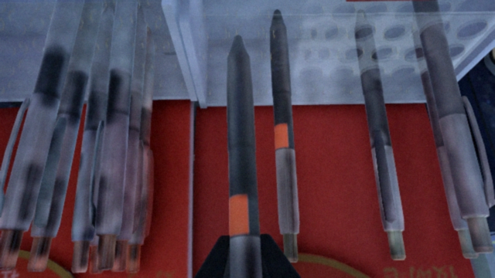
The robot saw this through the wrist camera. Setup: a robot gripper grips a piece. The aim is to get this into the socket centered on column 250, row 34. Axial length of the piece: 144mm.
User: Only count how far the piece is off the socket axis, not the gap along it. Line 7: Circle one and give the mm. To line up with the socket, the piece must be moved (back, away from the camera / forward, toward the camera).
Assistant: Back, away from the camera, 3 mm
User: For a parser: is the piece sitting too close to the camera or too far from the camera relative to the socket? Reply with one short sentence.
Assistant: It is too close to the camera.
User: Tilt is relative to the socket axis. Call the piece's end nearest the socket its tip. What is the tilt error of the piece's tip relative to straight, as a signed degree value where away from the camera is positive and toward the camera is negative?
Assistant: +5°
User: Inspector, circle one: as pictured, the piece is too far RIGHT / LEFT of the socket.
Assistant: Left
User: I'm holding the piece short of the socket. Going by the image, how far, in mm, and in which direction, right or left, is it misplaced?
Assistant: 6 mm, left
